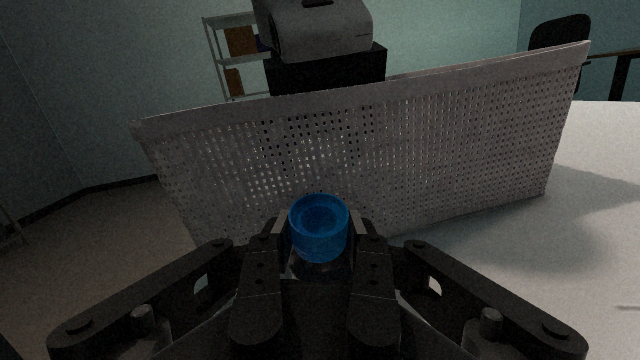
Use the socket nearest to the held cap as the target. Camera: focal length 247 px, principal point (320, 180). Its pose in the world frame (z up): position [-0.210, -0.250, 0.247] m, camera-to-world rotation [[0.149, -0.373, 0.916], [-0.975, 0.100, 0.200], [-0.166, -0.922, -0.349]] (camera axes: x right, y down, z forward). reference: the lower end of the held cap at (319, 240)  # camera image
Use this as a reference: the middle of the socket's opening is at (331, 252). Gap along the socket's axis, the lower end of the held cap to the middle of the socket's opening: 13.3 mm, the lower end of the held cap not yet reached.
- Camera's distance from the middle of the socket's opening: 16.8 cm
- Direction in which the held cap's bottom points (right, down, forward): [0.02, 0.77, 0.63]
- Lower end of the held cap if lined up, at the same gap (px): (328, 235)
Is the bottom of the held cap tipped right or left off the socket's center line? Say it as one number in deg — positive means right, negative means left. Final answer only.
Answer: -6
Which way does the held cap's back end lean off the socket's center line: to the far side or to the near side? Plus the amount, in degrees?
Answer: Near side, 19 degrees
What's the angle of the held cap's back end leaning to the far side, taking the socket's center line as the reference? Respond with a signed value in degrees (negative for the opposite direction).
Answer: -19
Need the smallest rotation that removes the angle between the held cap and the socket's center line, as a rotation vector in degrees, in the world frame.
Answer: [-11, 17, 0]
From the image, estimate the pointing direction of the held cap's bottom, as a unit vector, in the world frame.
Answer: [0.29, 0.18, -0.94]
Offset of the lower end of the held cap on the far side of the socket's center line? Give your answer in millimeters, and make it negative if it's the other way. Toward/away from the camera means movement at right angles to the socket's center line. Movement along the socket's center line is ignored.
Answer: -3.6
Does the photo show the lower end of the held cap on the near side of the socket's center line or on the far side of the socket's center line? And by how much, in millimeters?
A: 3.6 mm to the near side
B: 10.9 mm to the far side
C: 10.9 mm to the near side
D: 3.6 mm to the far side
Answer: A
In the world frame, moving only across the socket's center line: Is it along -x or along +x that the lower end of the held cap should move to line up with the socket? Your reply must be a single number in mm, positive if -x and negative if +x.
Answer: -4.9
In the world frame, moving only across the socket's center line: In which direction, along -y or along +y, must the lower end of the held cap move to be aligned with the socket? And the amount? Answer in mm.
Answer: -y, 4.8 mm
